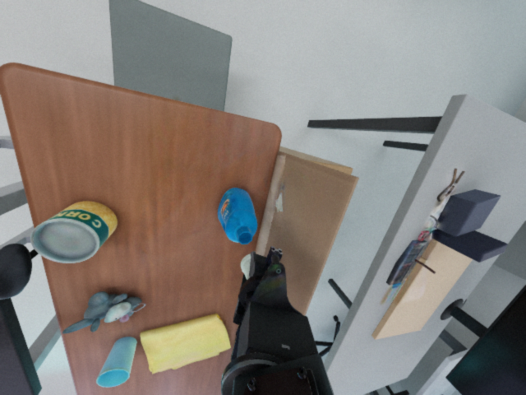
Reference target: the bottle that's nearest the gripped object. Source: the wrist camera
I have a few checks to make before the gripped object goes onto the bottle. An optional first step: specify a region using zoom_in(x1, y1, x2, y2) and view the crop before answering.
zoom_in(200, 210, 300, 310)
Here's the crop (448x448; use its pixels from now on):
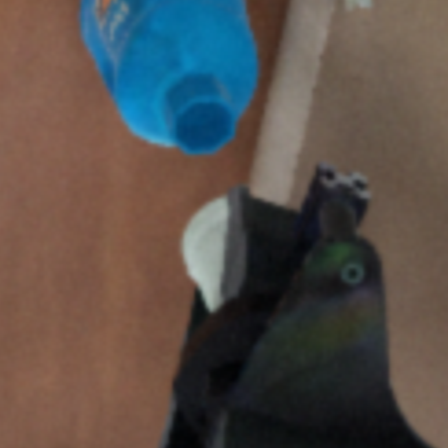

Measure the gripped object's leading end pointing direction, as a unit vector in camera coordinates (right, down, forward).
[-0.28, -0.30, 0.91]

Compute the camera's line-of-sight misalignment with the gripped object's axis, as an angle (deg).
40°

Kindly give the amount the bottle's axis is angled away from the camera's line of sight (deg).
36°

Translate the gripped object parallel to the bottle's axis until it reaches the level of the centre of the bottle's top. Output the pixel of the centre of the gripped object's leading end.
x=207, y=164

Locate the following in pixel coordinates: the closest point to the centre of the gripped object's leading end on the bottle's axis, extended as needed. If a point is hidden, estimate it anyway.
x=227, y=193

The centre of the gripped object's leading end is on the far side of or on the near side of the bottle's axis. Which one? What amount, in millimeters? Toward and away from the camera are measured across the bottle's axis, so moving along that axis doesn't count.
far side, 13 mm

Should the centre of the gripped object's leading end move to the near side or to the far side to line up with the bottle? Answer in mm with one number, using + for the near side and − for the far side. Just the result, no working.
13

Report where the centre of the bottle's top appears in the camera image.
x=203, y=125

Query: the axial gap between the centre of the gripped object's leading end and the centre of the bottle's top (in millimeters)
31 mm
